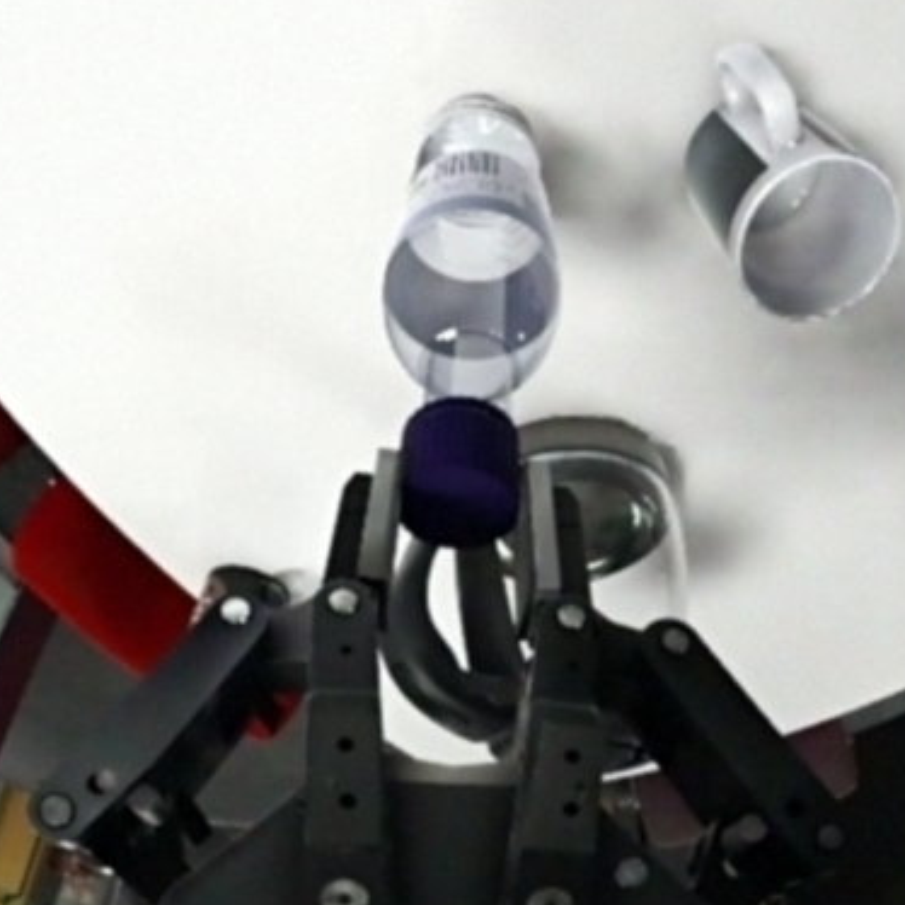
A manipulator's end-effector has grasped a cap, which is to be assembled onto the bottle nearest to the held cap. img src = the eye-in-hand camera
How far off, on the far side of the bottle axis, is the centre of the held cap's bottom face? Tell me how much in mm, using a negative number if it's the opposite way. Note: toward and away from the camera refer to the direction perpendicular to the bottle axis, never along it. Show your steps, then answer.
Leading end at (460,438), bottle at (469,372)
Gap along the axis ≈ 34.4 mm
Pushed straight on, it lands at (464,357)
Its miss has a component of 14.8 px closer to the camera
Scale that way ≈ 2.65 px/mm
Offset = 14.8 / 2.65 = 5.6 mm
Answer: -5.6

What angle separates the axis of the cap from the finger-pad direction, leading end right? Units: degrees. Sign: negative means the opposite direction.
0
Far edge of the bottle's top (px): (467,411)
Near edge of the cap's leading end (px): (462,394)
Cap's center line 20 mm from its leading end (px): (458,497)
